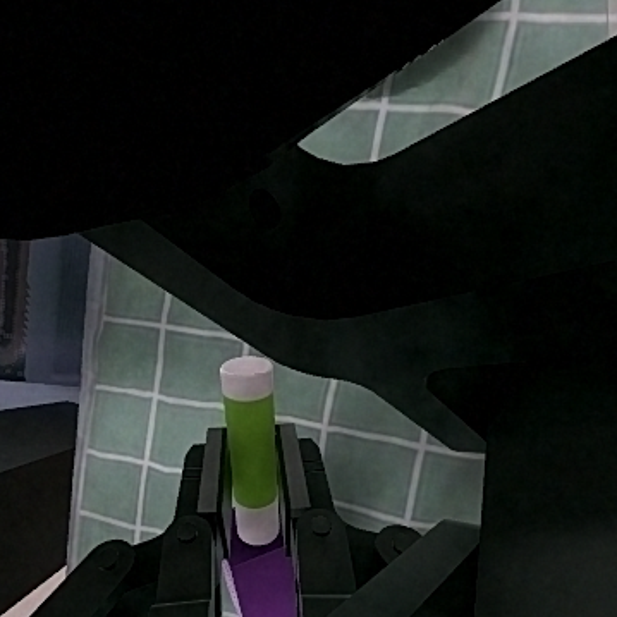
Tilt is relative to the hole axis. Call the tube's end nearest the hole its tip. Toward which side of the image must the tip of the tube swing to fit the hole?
Right
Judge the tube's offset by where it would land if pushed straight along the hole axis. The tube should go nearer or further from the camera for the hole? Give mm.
Further, 6.3 mm.
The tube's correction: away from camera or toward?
Away from the camera.
